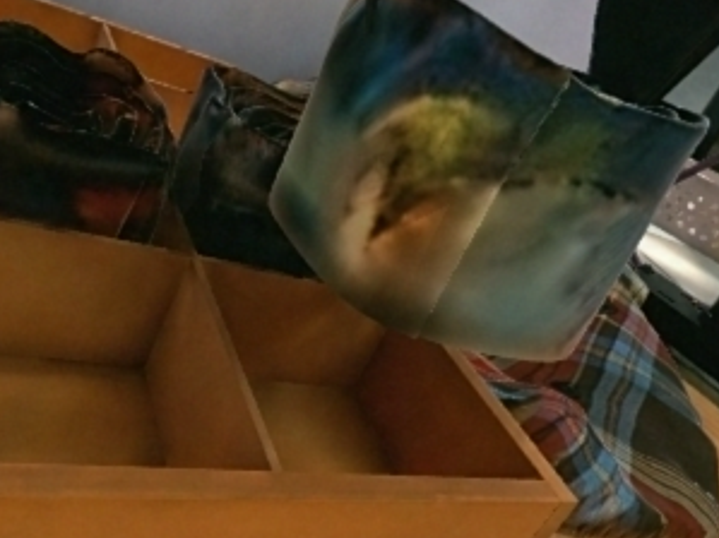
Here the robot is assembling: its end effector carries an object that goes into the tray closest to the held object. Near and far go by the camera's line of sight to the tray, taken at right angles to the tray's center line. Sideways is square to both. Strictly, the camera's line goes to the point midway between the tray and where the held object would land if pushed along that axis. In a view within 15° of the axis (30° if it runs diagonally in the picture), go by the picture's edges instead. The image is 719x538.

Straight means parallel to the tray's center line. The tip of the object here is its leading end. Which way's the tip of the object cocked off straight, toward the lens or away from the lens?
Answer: Toward
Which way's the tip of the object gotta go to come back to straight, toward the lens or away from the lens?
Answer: Away
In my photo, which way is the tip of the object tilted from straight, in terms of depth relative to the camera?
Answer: Toward the camera
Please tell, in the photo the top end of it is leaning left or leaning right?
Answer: left
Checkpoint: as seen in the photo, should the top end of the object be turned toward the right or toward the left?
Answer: right
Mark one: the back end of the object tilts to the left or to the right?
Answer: left
